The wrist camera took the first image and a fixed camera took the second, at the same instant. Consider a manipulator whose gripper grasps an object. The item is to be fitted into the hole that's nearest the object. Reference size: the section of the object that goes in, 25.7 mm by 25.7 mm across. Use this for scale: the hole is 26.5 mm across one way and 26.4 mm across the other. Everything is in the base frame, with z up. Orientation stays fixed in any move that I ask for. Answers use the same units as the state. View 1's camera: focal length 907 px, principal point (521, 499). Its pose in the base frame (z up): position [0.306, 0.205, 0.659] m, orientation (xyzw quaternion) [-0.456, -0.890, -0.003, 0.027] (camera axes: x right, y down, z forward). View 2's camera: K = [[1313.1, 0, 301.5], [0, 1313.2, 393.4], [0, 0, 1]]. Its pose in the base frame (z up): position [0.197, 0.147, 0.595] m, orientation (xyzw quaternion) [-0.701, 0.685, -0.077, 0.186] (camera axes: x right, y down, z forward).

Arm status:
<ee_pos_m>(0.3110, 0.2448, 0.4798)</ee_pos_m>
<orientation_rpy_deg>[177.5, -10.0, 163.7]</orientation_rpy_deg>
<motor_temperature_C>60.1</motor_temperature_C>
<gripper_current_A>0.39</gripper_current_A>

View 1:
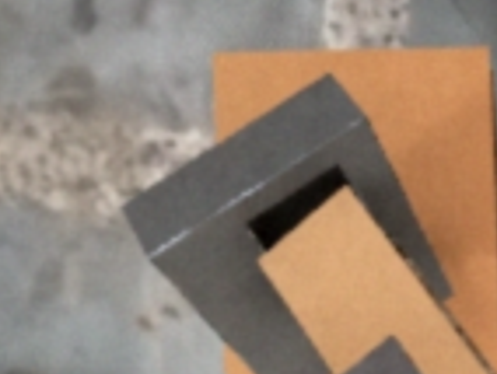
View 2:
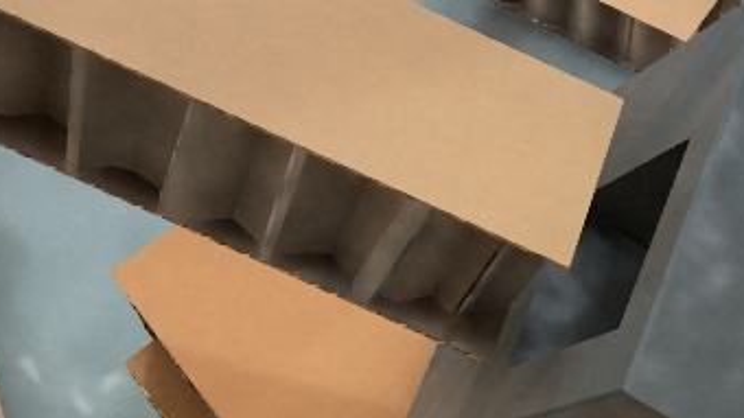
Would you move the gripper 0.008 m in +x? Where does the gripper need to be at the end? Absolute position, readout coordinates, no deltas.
(0.3190, 0.2448, 0.4798)
